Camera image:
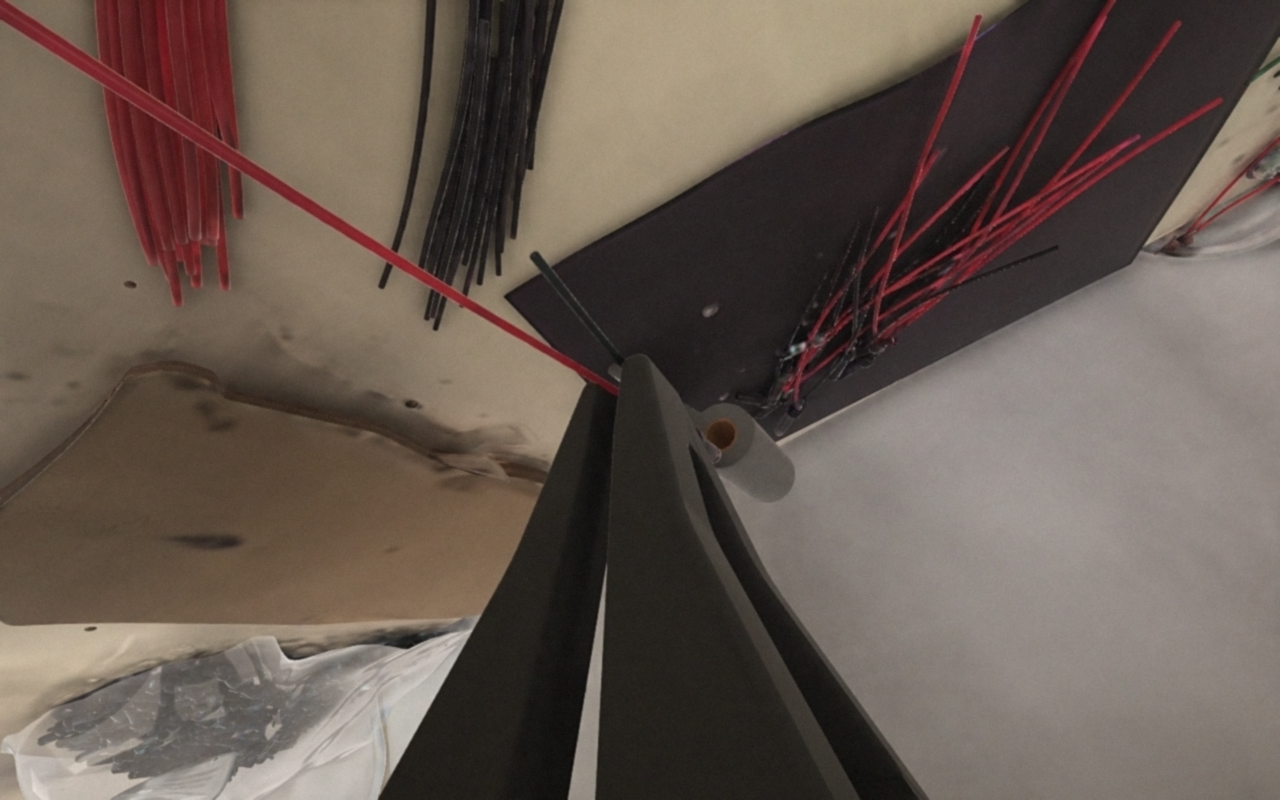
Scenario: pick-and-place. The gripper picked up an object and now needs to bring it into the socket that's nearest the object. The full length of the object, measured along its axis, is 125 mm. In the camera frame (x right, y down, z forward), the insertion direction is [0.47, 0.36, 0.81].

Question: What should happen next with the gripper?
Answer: Shift the object 0.22 cm to the left and 0.90 cm toward the top of the picture. Then push it straight in.
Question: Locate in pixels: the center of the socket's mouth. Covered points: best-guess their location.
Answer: (720, 435)
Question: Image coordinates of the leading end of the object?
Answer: (714, 456)
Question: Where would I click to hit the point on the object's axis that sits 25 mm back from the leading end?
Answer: (662, 421)
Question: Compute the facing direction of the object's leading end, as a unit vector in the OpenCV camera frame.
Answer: [0.49, 0.34, 0.80]
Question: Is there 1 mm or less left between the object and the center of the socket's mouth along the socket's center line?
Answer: No
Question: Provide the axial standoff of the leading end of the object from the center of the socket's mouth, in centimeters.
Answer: 1.12
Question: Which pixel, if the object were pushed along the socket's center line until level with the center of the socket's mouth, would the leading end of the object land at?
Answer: (731, 469)
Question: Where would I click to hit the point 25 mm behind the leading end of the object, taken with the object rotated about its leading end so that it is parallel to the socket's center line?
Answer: (665, 418)
